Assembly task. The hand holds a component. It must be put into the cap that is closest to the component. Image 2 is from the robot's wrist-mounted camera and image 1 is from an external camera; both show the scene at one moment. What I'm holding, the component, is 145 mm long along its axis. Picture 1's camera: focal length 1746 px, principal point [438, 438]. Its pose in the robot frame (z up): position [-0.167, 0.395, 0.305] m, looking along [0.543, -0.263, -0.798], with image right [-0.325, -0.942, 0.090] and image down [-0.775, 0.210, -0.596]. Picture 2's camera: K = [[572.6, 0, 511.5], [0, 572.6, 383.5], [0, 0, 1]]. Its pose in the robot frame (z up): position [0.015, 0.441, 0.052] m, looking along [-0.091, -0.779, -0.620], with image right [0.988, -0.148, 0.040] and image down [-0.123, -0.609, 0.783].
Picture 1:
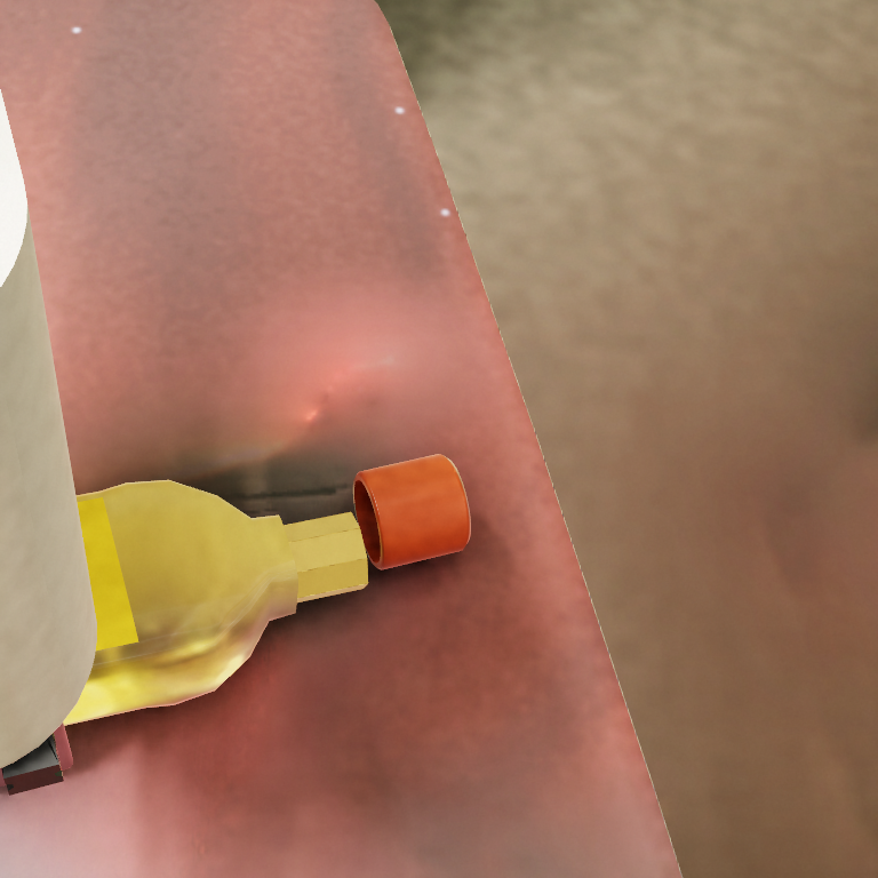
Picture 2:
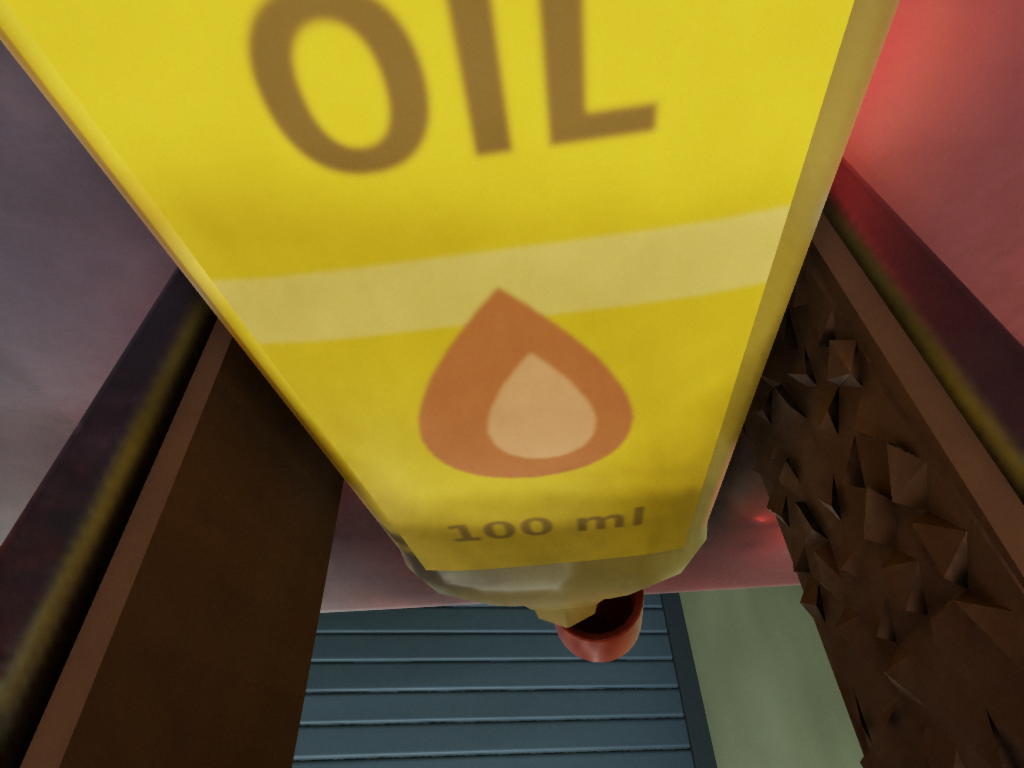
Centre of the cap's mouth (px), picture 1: [367, 521]
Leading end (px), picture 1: [357, 550]
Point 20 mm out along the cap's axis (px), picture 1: [271, 544]
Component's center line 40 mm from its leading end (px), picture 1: [158, 590]
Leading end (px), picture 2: [563, 587]
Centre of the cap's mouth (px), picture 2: [594, 590]
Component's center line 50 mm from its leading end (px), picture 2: [543, 473]
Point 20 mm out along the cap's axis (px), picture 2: [590, 554]
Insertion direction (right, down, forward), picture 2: [0.15, 0.61, 0.78]
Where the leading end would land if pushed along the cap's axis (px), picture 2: [565, 593]
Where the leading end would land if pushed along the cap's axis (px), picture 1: [376, 545]

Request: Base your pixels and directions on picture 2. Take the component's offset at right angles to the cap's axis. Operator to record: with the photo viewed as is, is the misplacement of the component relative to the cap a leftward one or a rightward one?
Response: Leftward

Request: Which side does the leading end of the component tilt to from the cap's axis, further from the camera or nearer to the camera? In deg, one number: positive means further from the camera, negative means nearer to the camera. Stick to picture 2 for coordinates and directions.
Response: 1.6

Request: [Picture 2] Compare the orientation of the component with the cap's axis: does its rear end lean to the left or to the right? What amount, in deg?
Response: Right, 1.1°
